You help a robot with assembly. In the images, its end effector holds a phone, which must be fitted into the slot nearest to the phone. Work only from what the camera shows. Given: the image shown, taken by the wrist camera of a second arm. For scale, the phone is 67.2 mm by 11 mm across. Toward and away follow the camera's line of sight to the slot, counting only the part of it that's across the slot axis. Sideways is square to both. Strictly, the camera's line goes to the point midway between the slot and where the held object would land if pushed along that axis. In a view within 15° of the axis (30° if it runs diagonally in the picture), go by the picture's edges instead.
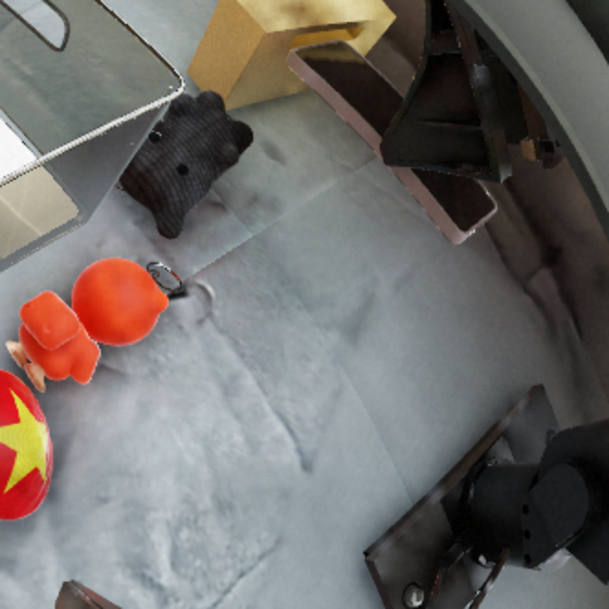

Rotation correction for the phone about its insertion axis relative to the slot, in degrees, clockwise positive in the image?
-6
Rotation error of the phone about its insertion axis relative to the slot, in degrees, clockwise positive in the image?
+6
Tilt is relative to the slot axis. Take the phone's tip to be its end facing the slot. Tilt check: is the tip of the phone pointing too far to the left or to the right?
left
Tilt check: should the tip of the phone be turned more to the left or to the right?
right
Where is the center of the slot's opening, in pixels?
[328, 37]
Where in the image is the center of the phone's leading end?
[312, 48]
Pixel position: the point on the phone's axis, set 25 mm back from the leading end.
[343, 75]
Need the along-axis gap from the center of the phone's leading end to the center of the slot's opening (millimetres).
4
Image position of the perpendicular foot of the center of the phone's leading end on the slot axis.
[332, 42]
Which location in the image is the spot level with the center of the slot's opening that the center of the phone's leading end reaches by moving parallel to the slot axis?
[308, 42]
